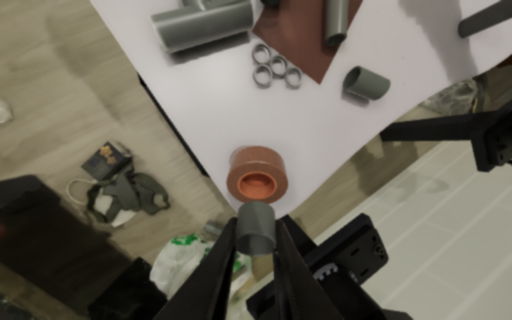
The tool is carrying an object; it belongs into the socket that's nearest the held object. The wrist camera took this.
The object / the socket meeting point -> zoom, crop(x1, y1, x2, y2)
crop(190, 150, 310, 270)
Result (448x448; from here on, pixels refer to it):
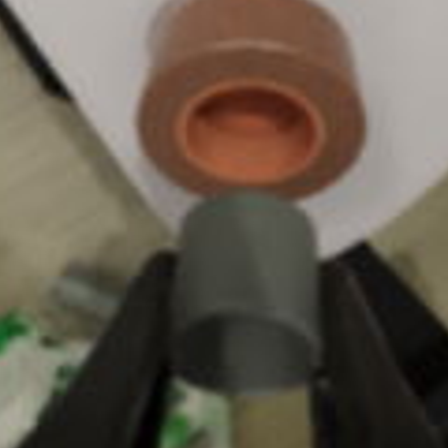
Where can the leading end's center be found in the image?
[247, 238]
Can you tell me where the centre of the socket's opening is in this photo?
[250, 136]
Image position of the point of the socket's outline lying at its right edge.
[316, 138]
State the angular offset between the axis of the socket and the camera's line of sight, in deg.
46 deg
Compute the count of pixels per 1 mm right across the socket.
4.5
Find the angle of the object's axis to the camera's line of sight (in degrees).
52 deg
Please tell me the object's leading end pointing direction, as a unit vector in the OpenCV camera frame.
[0.04, -0.53, 0.85]
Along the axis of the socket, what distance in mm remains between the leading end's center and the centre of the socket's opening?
26.1 mm
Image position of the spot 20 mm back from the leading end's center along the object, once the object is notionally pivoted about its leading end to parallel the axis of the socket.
[243, 349]
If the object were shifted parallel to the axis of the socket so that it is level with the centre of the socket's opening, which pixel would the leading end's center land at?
[251, 136]
